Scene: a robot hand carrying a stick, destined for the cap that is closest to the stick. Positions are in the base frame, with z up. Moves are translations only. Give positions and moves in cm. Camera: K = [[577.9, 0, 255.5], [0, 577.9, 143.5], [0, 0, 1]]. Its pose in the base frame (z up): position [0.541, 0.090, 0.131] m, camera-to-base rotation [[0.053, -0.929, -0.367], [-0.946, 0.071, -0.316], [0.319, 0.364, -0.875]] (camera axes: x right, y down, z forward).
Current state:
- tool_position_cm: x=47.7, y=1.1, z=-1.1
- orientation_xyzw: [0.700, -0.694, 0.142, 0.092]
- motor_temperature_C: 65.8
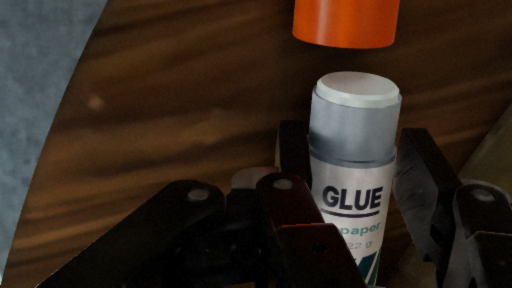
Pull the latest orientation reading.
[0.700, -0.694, 0.142, 0.092]
